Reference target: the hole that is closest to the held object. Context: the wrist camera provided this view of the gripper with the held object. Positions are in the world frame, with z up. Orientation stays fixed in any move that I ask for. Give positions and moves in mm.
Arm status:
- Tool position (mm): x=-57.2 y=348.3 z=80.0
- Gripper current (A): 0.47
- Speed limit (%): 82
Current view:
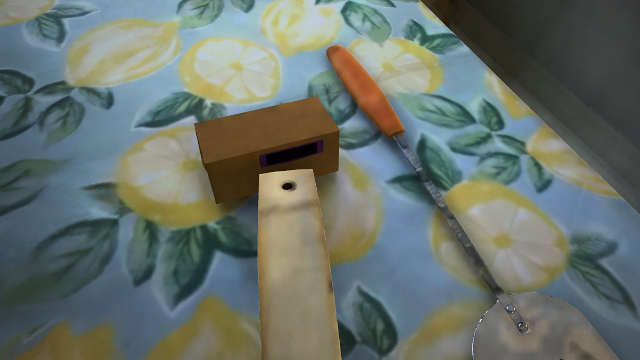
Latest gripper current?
0.47 A
